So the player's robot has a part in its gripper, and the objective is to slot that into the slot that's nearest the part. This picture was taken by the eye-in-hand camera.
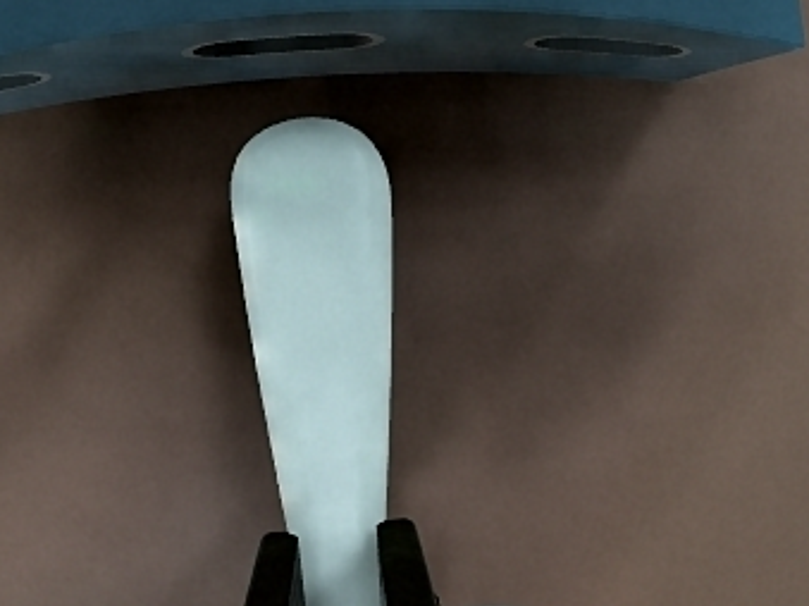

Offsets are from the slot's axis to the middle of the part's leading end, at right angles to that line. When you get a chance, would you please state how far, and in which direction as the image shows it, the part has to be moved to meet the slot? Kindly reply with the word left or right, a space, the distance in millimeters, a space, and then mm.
left 2.5 mm
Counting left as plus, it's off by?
-2.5 mm
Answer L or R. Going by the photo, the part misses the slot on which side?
R
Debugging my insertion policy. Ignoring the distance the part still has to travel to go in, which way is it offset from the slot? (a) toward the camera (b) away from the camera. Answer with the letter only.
b
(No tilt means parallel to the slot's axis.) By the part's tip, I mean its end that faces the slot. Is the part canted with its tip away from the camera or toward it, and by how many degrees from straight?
Tip away from the camera, 10°
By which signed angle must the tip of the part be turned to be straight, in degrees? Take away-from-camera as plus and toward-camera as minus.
-10°
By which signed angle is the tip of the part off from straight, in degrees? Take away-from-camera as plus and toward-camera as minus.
+10°
